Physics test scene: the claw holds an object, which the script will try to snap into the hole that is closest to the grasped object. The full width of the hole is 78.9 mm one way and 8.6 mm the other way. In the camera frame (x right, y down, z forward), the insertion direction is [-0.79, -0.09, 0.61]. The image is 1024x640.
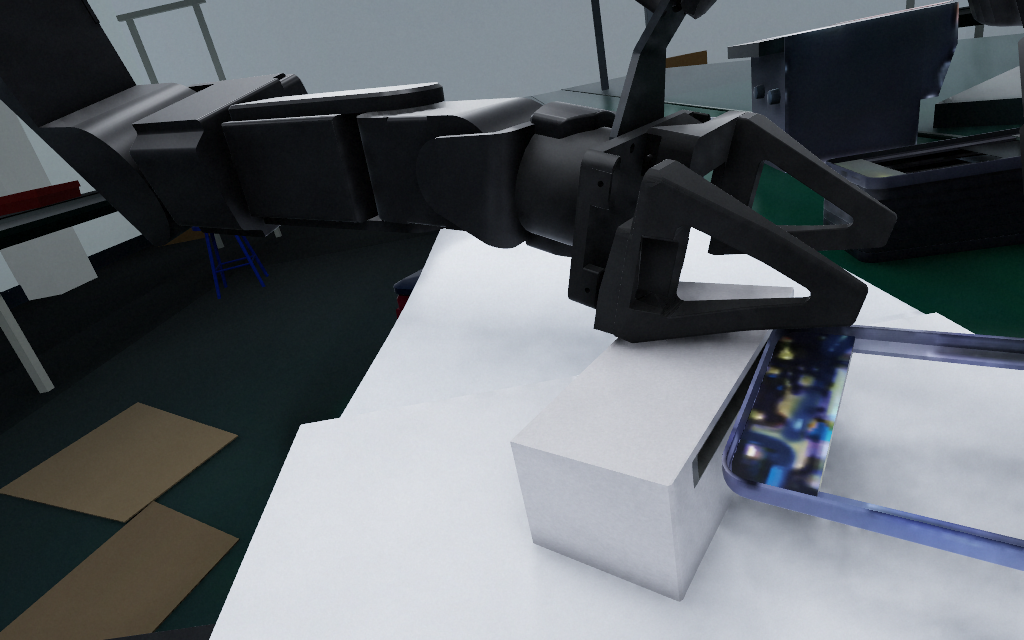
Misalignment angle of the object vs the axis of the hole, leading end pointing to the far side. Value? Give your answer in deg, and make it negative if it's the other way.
-1
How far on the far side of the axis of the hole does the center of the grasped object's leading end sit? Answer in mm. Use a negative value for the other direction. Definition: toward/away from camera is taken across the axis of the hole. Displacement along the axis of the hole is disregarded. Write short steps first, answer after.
Leading end at x=749, y=394, hole at x=739, y=397
Gap along the axis ≈ 3.0 mm
Pushed straight in, it lands at x=739, y=392
Its miss has a component of 0.5 px to the near side
Scale that way ≈ 0.82 px/mm
Offset = 0.5 / 0.82 = 0.6 mm
Final answer: -0.6
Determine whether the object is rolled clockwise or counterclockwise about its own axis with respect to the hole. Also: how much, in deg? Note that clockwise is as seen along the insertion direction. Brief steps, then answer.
Across its leading end, its midline runs from x=748, y=386 to x=749, y=401
Matched to the hole, that would run from x=748, y=385 to x=749, y=403
So it's rolled about 11° counterclockwise
Final answer: counterclockwise, 11 degrees
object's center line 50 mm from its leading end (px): x=938, y=424
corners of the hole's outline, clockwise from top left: x=770, y=334, x=770, y=354, x=698, y=479, x=697, y=455
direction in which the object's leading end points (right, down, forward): [-0.80, -0.09, 0.59]
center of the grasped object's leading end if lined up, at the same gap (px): x=749, y=399
